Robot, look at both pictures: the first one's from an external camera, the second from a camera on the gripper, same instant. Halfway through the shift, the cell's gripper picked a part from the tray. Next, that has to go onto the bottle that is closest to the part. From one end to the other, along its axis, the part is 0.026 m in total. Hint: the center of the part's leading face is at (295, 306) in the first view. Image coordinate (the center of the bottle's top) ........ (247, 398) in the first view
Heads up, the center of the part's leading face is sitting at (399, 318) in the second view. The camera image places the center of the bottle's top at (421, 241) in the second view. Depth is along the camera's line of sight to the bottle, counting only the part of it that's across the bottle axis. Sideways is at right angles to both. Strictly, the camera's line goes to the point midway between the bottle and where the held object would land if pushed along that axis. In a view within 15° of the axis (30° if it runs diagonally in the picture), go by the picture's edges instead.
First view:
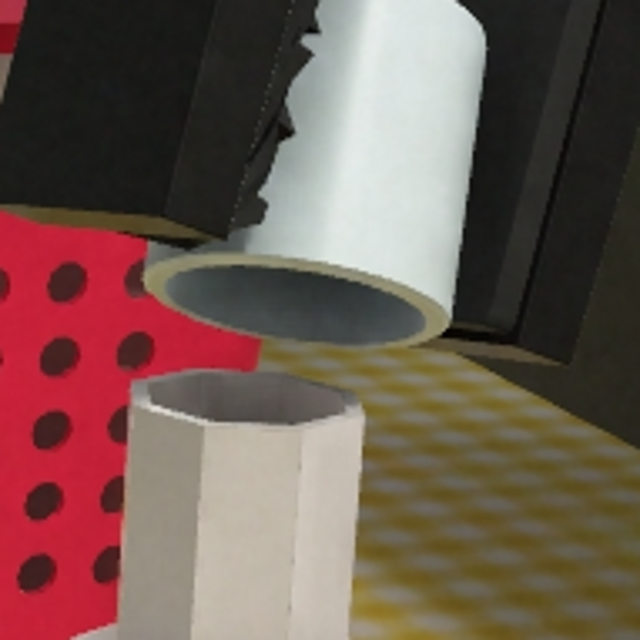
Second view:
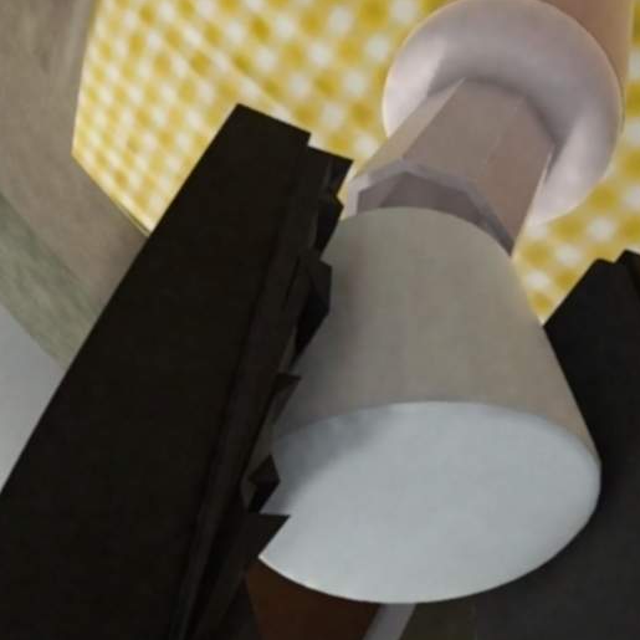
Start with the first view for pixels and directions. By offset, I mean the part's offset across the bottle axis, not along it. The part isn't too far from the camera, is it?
No, it isn't.
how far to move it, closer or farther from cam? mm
farther, 1 mm
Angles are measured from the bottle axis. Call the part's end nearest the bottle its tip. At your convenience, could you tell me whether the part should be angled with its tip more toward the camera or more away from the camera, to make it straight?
Away
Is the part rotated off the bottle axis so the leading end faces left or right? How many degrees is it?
Left, 4.0 deg
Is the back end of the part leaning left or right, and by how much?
Right, 4.0°
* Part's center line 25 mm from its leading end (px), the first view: (336, 26)
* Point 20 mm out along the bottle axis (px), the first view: (264, 163)
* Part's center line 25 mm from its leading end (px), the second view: (418, 517)
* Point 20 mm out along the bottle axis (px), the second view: (336, 374)
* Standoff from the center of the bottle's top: 8 mm
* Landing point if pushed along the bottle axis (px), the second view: (428, 267)
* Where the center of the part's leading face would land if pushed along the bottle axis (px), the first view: (288, 404)
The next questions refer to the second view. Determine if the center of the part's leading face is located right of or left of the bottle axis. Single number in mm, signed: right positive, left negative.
2
